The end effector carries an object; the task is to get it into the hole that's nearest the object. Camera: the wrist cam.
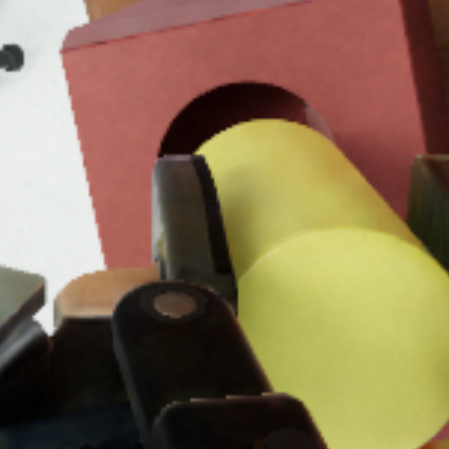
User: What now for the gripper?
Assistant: Swing the object's back end 3° up in the image, pivoting on its leading end. Move the object 1 mm left and 3 mm up in the image. Then guide it straight in.
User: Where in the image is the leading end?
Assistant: [266, 209]
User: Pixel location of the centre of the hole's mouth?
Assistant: [247, 170]
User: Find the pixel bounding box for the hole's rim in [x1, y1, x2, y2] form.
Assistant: [156, 81, 338, 258]
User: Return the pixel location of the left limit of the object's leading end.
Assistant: [173, 208]
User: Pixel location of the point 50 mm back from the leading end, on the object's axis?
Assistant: [327, 323]
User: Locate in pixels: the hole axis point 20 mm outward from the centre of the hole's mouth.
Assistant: [259, 195]
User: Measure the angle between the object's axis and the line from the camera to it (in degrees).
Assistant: 18°
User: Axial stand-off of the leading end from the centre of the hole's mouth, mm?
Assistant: Hard to tell when looking along the axis: roughly 0 to 21 mm. A look from the side would settle it.
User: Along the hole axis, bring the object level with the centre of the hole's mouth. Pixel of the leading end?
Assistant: [255, 186]
